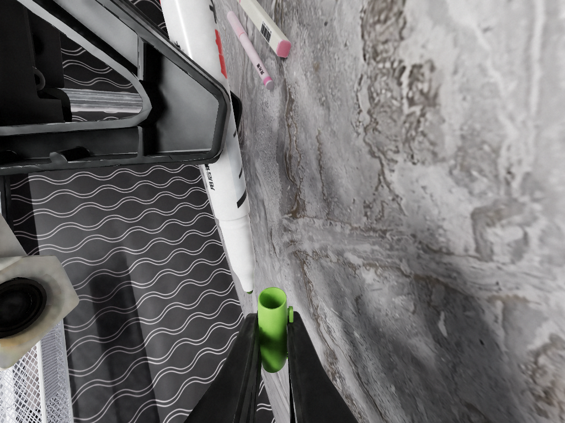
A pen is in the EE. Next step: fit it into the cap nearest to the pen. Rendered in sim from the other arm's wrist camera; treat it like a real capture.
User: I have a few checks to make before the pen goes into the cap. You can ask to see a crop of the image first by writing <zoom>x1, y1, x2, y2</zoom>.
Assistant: <zoom>170, 220, 310, 360</zoom>
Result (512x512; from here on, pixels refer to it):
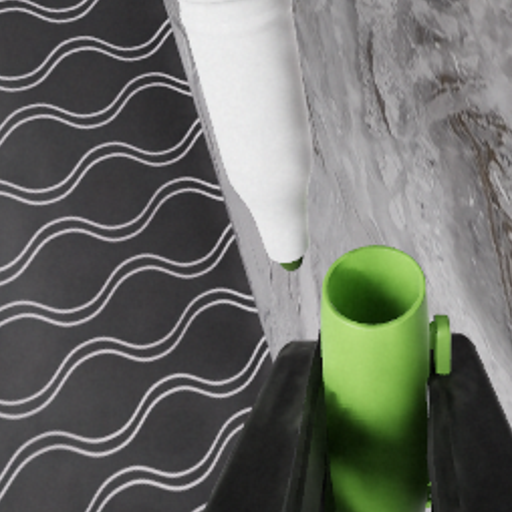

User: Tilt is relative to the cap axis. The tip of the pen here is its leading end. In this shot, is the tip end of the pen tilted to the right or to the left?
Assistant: It's tilted to the right.

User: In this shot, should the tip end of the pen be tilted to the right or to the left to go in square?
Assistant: It should be tilted to the left.

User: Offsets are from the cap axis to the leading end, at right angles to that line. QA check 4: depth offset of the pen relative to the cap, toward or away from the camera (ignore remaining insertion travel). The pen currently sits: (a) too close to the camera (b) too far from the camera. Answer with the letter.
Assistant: a

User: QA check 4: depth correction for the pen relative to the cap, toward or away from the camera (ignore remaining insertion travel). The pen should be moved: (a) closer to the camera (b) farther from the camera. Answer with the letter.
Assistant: b

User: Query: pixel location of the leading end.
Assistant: (293, 268)

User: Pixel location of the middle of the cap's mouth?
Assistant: (374, 284)

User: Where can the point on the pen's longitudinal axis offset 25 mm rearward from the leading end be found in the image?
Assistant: (247, 52)

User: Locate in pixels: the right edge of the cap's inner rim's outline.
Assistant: (419, 279)

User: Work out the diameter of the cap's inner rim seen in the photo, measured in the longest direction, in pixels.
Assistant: 92 px

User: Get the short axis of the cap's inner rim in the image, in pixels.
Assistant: 74 px

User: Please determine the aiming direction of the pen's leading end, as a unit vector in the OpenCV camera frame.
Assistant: [0.09, 0.90, 0.43]

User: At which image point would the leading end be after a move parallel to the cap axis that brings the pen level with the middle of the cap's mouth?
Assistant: (296, 306)

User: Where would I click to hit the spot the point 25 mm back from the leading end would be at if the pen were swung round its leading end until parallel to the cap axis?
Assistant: (272, 53)
